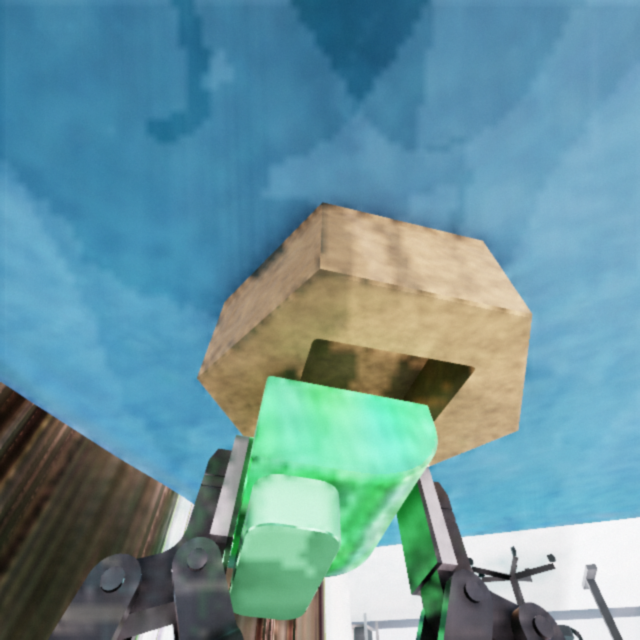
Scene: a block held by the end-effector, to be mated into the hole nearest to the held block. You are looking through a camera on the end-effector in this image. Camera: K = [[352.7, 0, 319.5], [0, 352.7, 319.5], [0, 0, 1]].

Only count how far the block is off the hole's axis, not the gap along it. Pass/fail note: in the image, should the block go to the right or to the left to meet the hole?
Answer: To the right
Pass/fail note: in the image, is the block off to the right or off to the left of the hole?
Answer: Off to the left
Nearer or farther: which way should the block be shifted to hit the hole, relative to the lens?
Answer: Nearer
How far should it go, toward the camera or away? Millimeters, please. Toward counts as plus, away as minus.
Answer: +8.9 mm
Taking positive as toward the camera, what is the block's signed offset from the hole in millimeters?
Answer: -8.9 mm
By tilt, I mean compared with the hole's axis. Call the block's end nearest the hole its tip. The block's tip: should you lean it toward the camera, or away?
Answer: toward
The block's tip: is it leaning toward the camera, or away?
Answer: away
